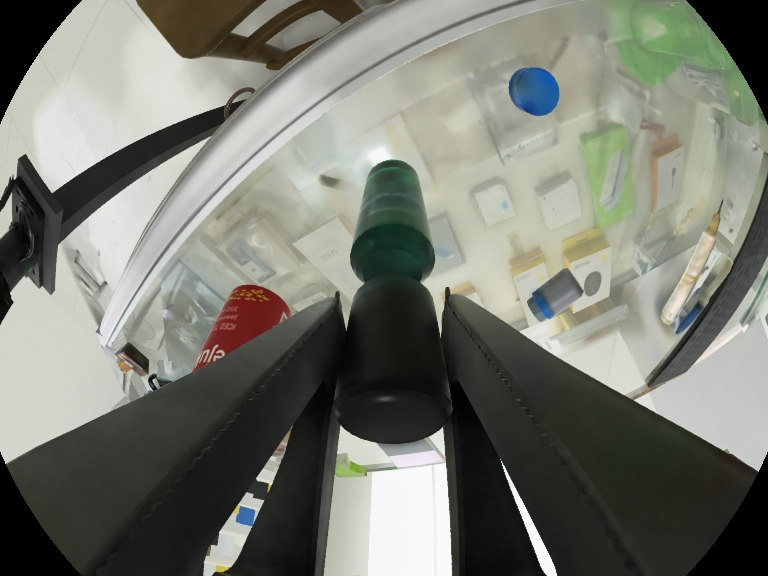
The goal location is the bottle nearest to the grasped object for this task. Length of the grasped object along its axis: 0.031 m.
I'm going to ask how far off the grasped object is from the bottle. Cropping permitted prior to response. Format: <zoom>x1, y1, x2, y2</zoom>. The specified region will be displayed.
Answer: <zoom>190, 120, 550, 480</zoom>
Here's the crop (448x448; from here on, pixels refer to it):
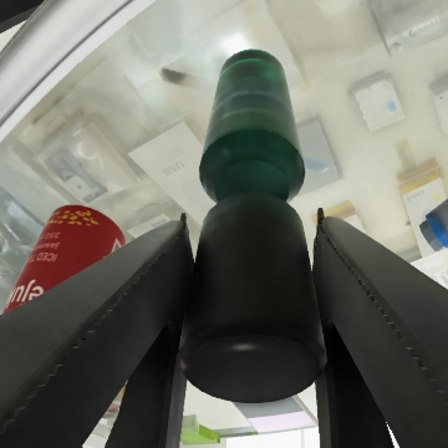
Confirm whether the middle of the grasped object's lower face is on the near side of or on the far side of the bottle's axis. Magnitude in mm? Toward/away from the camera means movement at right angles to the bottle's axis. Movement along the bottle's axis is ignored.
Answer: near side, 4.9 mm
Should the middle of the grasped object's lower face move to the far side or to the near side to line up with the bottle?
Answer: far side
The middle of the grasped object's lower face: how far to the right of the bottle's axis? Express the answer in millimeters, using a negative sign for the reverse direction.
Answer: 0.2
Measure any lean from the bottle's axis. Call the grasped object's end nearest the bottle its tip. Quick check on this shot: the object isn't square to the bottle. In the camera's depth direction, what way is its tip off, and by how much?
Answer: Away from the camera, 8.9°
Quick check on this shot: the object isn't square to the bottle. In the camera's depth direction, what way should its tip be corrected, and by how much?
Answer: Toward the camera, 8.9°
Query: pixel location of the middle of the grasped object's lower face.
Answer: [252, 236]
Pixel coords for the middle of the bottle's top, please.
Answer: [252, 191]
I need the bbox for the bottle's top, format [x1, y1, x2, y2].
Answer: [212, 158, 292, 220]
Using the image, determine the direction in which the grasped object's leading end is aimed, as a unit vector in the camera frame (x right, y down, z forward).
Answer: [0.03, -0.55, 0.84]
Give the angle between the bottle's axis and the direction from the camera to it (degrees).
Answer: 39.2 degrees
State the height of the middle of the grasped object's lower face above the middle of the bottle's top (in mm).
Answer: 20.5 mm
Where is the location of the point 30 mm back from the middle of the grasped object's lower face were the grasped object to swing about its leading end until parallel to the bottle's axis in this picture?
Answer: [251, 379]
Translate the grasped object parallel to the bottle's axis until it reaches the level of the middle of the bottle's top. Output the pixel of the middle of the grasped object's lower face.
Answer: [252, 175]
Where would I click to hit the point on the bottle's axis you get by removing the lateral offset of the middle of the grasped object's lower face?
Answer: [251, 252]
